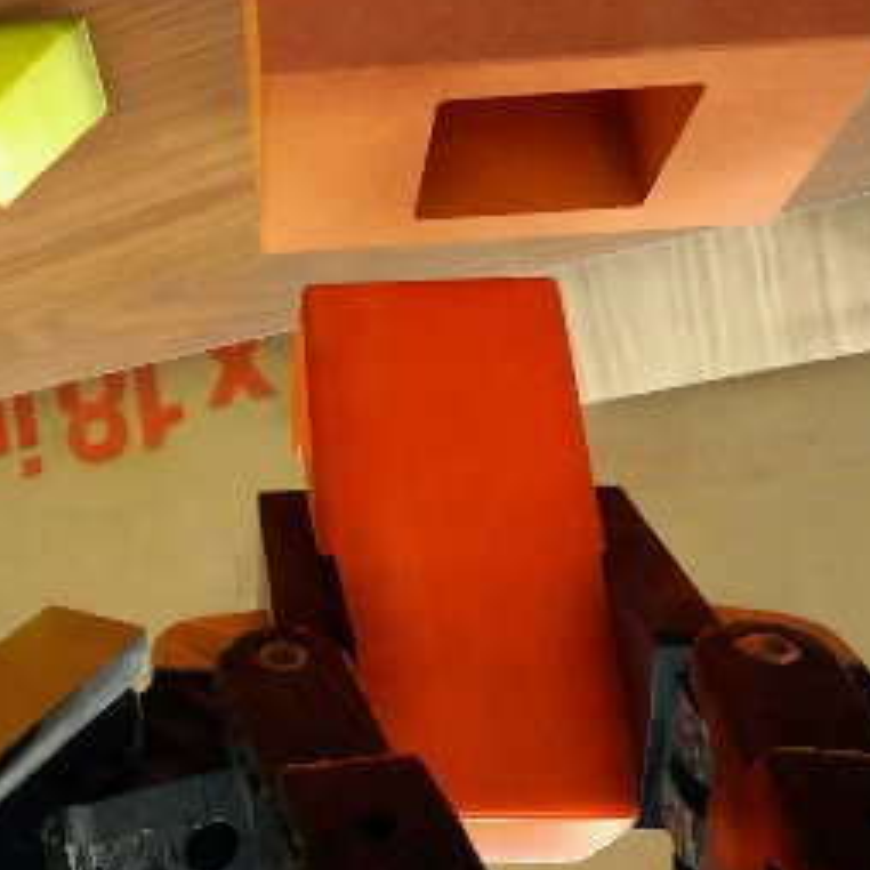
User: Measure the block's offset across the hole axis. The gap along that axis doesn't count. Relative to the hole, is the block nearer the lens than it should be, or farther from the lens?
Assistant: Nearer

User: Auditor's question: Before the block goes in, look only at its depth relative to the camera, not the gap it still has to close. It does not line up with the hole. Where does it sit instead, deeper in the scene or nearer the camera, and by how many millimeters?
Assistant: Nearer the camera, 9.1 mm

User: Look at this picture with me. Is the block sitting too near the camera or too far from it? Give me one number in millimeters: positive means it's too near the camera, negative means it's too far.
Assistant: +9.1 mm

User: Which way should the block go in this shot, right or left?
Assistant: It should go right.

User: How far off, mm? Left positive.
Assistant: 19.3 mm

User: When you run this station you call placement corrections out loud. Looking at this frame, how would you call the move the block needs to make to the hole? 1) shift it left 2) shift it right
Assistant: 2

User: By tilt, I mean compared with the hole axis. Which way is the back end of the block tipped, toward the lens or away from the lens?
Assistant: Toward the lens

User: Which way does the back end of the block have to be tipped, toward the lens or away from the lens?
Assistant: Away from the lens
